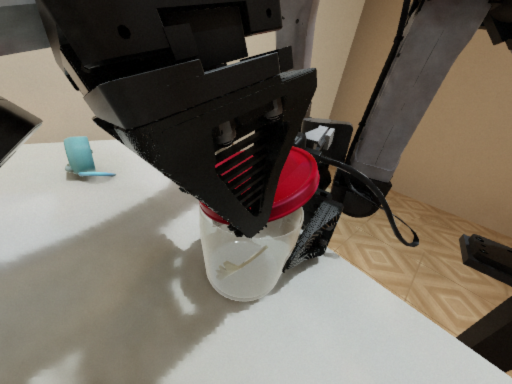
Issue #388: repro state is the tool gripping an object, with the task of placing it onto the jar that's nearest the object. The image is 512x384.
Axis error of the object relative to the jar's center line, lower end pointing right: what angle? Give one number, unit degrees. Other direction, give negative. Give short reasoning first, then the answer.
Lower end at (256, 181)
10 mm back along its center line: (254, 171)
If it were straight, that would be at (258, 170)
The difference has a component of 4.2 px left
At about 1.24 px/mm, that's 4.2 / 1.24 = 3.4 mm
Its tail end leans asin(3.4 / 10) = 20° that way, so its lower end points right
Answer: 20

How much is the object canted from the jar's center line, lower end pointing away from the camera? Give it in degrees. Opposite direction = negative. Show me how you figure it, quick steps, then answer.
Lower end at (256, 181)
10 mm back along its center line: (254, 171)
If it were straight, that would be at (258, 170)
The difference has a component of 0.7 px closer to the camera
At about 0.48 px/mm, that's 0.7 / 0.48 = 1.5 mm
Its tail end leans asin(1.5 / 10) = 9° that way, so its lower end points farther from the camera
Answer: 9

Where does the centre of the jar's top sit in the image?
(253, 202)

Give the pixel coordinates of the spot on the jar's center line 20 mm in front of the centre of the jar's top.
(256, 182)

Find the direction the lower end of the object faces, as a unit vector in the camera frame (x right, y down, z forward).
[0.22, 0.78, 0.58]

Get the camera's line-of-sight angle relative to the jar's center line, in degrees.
58°

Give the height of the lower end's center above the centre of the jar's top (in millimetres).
21.0 mm

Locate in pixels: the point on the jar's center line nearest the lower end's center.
(256, 181)

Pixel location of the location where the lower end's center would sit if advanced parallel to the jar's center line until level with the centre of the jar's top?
(253, 202)
